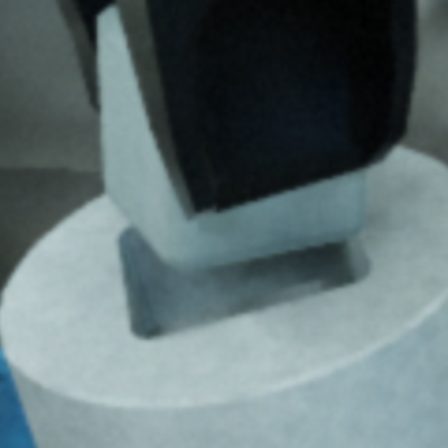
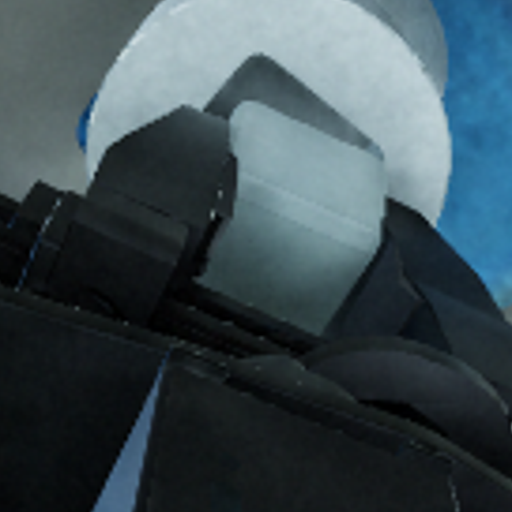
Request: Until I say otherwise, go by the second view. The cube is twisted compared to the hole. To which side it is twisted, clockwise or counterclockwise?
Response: Counterclockwise
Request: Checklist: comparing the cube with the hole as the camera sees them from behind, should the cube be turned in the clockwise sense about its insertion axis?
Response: Yes
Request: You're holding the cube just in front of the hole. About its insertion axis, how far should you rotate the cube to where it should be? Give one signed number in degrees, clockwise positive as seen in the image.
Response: +15°
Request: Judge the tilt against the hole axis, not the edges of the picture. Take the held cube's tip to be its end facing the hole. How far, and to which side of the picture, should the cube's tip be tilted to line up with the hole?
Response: 6° to the left
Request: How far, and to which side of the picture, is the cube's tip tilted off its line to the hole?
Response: 6° to the right
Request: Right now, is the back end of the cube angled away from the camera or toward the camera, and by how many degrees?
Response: Away from the camera, 11 degrees
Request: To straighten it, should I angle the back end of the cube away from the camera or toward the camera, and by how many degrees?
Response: Toward the camera, 11 degrees
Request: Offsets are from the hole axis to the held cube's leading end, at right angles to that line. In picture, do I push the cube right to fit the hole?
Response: No
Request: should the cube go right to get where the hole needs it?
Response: no
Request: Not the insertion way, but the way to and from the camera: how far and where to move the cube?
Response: 2.6 mm closer to the camera
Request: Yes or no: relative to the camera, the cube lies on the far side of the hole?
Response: Yes
